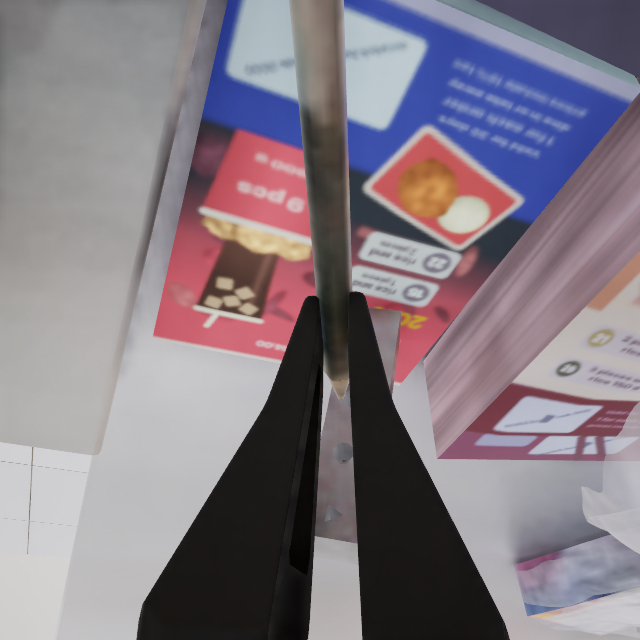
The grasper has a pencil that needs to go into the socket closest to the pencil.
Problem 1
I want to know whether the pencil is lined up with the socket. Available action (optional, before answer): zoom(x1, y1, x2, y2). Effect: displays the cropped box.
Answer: zoom(250, 320, 430, 500)
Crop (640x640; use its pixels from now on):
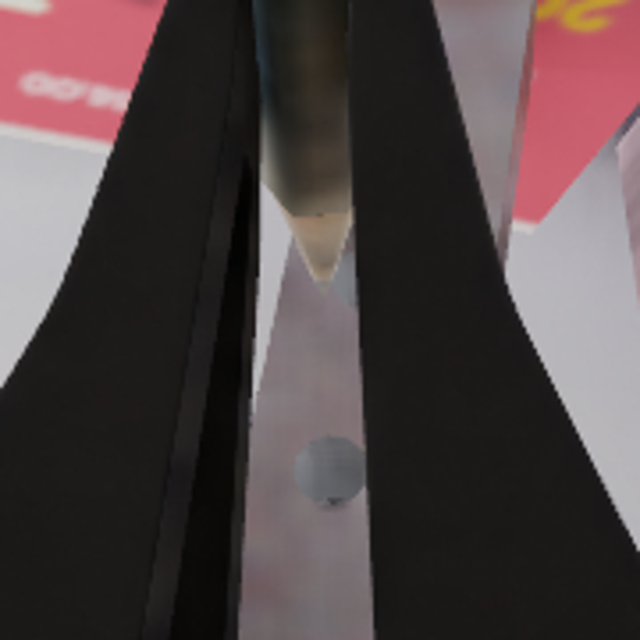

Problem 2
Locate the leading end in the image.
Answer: (324, 300)

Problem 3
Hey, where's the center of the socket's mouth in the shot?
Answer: (331, 469)

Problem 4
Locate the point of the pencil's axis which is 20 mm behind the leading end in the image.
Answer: (314, 143)

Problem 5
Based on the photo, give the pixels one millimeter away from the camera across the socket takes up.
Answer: 10.7

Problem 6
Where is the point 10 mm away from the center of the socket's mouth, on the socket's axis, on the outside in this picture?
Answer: (326, 415)

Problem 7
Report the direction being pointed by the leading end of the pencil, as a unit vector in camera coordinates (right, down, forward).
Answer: [0.06, 0.68, 0.73]

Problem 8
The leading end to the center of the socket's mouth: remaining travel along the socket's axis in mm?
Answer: 19.2 mm

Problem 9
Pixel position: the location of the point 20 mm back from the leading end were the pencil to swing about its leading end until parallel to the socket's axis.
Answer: (313, 160)

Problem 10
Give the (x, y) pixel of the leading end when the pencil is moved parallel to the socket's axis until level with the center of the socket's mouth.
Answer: (332, 412)

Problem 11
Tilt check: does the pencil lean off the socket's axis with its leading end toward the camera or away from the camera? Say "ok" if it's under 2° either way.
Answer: Toward

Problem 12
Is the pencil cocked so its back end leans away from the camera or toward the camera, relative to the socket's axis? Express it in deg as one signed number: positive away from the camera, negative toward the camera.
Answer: 4.4

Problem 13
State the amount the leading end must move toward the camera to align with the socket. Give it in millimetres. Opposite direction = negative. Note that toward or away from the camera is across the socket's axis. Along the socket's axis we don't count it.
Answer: 5.5
